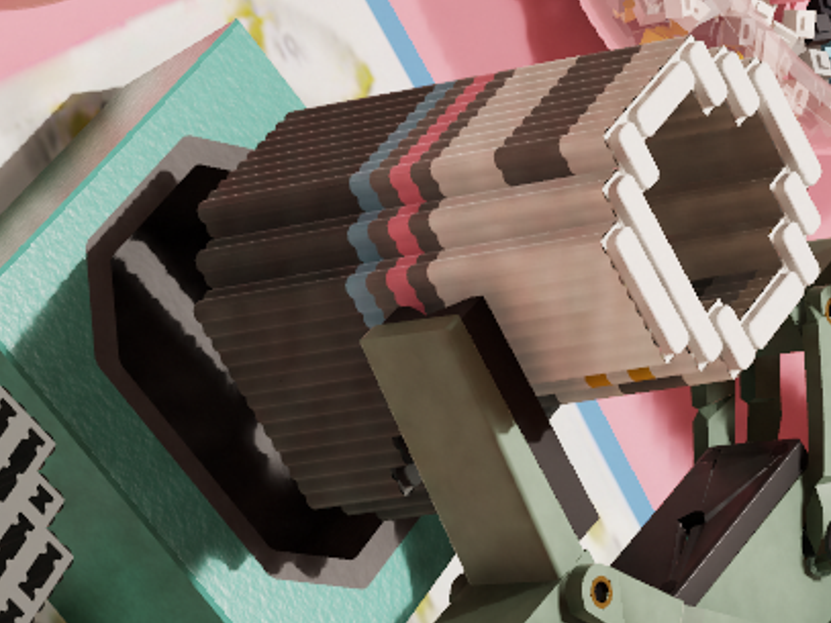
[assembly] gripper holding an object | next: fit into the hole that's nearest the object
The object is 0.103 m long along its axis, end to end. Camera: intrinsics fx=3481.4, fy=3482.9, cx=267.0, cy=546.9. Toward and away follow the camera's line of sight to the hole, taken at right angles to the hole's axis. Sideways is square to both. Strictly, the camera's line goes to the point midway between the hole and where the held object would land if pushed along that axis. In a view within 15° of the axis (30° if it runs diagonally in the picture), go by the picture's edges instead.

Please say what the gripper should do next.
Swing the object's back end 12° toward the top of the picture, pivoting on its leading end. Move the object 2.5 mm toward the bottom of the picture and 2.5 mm toward the viewer. Then slide it straight in.
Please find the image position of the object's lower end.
[337, 317]
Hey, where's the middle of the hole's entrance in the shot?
[275, 361]
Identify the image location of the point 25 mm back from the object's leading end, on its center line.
[428, 303]
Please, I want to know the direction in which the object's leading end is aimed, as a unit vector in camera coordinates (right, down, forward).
[-0.69, 0.06, 0.72]
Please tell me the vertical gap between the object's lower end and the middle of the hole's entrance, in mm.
18.9
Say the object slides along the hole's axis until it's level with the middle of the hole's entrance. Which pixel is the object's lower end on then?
[277, 346]
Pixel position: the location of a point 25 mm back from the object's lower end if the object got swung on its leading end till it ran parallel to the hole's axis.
[421, 277]
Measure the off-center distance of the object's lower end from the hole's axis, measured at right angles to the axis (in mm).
3.6
